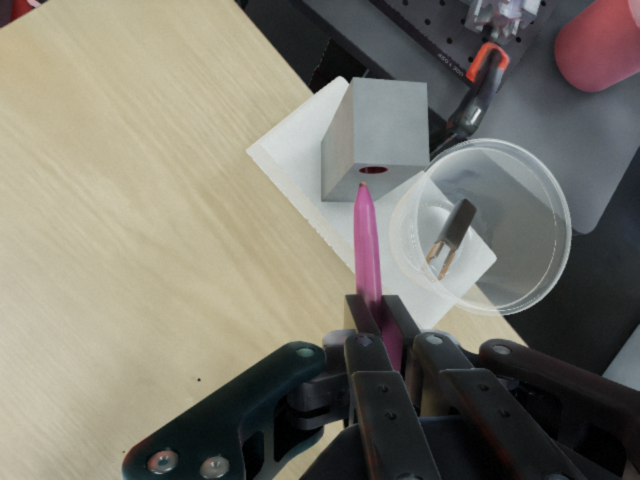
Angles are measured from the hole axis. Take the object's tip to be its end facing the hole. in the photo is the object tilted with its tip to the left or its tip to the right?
left
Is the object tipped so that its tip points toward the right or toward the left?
Its tip points toward the left.
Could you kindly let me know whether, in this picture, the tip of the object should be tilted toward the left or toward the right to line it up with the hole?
The tip should be tilted toward the right.
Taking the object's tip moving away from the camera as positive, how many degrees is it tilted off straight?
14.7°
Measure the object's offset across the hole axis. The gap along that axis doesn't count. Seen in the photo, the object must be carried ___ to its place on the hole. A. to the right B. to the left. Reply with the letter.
A
